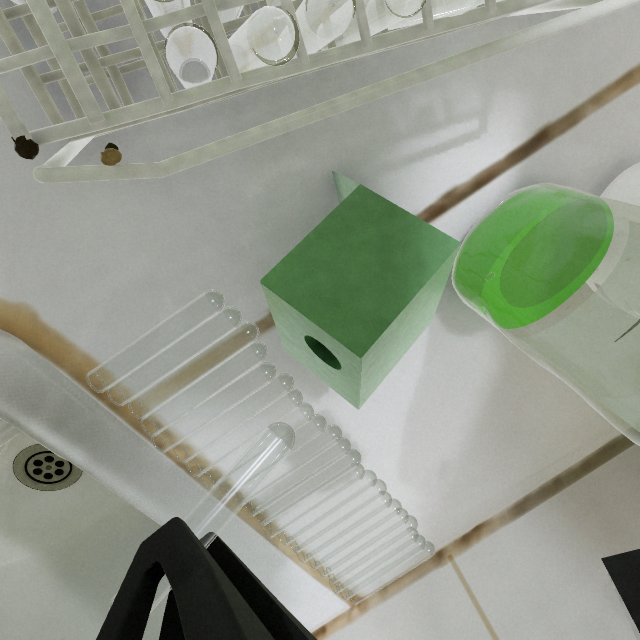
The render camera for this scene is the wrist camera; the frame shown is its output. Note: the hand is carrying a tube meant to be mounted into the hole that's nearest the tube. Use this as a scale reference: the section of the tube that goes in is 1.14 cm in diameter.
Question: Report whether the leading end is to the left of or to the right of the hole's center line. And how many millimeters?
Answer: 8.5 mm right

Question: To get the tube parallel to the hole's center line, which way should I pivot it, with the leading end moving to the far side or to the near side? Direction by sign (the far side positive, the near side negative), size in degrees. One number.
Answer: 0

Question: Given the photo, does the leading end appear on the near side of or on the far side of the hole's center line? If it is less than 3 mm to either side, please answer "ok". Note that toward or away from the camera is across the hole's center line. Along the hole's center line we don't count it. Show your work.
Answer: Leading end at (290, 425), hole at (322, 352)
Gap along the axis ≈ 25.4 mm
Pushed straight in, it lands at (337, 371)
Its miss has a component of 4.0 px to the far side
Scale that way ≈ 0.7 px/mm
Offset = 4.0 / 0.7 = 5.7 mm
Answer: Far side

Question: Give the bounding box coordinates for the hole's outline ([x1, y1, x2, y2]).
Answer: [304, 335, 341, 369]

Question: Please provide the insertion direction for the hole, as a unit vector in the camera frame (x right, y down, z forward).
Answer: [0.65, -0.69, 0.30]

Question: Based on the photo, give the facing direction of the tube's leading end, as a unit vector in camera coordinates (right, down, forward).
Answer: [0.66, -0.69, 0.31]

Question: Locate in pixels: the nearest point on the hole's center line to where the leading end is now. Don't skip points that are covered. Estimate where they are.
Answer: (273, 407)
